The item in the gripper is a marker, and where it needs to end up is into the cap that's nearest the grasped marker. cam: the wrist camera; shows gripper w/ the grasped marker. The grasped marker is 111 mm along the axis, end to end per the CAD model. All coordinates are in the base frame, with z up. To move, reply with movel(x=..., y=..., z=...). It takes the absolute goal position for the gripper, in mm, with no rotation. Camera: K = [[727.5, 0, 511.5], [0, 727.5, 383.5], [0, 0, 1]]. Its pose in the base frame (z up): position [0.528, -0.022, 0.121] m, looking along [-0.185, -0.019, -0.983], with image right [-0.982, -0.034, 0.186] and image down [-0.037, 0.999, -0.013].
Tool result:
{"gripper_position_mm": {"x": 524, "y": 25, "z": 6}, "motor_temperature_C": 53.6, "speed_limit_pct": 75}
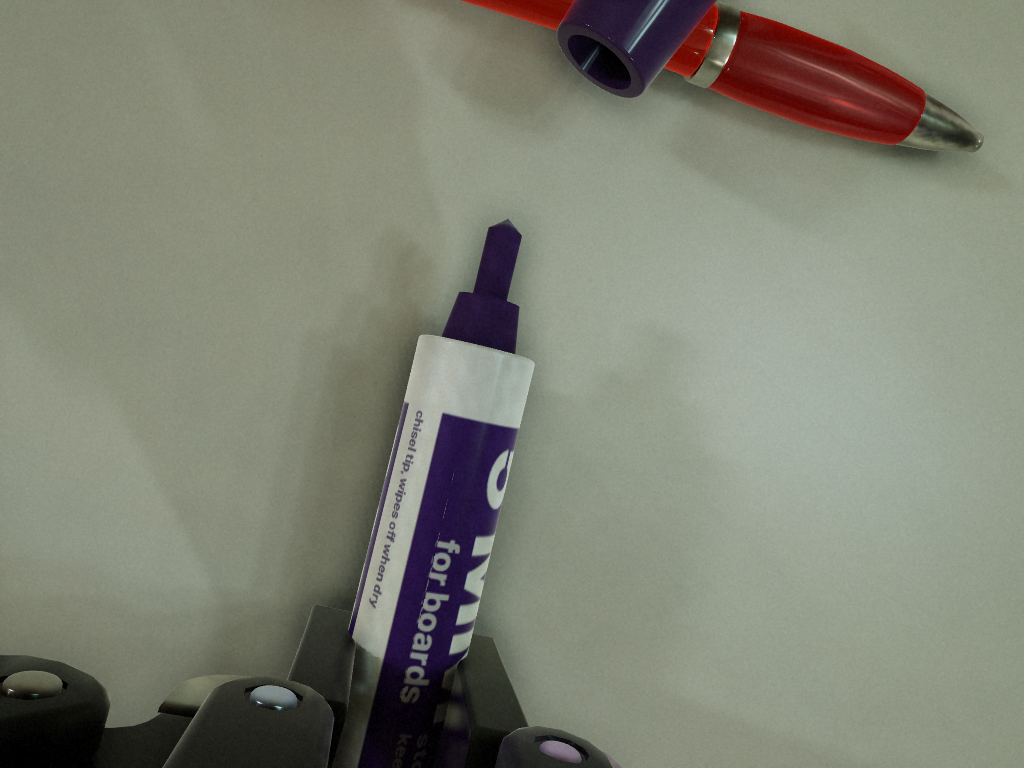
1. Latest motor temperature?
53.6 C
